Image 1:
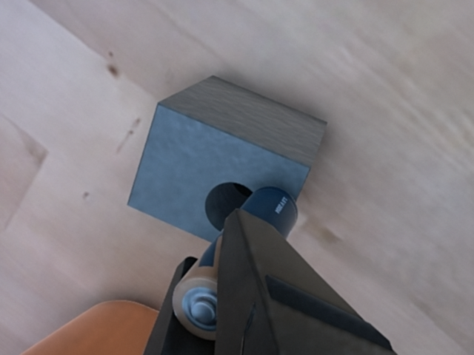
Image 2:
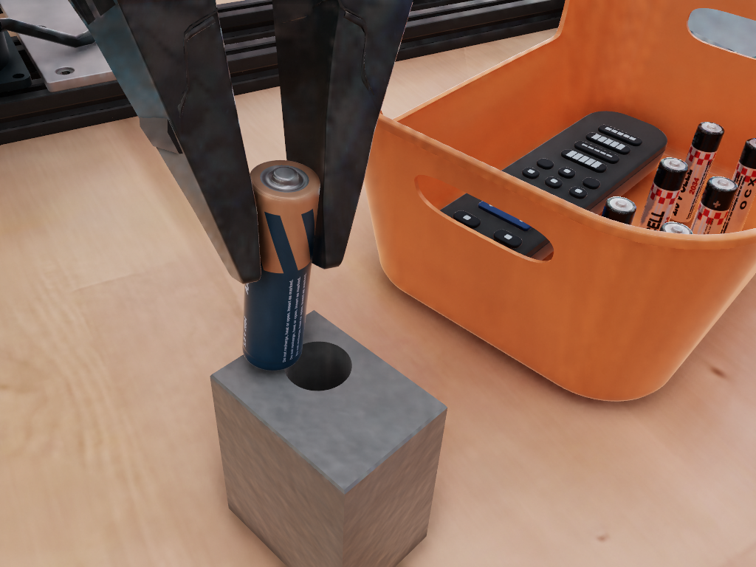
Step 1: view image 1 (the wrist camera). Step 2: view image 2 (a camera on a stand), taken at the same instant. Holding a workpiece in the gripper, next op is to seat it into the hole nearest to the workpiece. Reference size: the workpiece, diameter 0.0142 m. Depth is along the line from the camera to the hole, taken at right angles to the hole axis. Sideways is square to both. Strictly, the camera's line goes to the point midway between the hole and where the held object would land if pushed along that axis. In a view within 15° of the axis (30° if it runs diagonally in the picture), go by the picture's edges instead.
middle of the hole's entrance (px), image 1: x=232, y=209
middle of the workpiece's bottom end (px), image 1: x=272, y=209
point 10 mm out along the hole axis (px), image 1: x=223, y=223
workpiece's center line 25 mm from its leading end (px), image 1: x=244, y=252
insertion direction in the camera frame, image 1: [0.23, -0.31, 0.92]
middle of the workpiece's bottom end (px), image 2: x=272, y=349
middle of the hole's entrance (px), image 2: x=318, y=365
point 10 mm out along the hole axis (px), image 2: x=318, y=335
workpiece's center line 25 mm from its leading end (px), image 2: x=278, y=270
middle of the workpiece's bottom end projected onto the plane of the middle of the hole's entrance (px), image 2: x=272, y=353
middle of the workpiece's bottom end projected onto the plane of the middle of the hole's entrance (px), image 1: x=273, y=208
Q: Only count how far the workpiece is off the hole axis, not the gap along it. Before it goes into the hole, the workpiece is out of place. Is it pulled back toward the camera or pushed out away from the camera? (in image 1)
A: Pulled back
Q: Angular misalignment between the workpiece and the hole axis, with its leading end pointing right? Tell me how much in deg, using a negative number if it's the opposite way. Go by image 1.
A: 3.8
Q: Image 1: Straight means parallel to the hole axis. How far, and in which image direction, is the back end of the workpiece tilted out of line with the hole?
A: 3.8° to the left
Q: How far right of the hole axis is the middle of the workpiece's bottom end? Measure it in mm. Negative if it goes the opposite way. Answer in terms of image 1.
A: 10
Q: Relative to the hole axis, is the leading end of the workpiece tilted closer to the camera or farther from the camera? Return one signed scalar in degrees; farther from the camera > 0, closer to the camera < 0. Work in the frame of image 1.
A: -3.8
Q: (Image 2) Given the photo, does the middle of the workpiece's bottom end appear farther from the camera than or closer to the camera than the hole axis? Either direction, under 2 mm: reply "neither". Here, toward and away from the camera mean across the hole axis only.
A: farther
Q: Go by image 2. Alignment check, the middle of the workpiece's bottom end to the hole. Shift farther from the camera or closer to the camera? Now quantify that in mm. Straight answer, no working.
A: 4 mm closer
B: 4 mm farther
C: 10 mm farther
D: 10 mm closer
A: A
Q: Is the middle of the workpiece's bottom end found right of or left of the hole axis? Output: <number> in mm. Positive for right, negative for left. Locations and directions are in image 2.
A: -11
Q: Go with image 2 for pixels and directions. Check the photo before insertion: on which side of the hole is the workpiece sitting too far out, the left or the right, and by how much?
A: The left, 11 mm
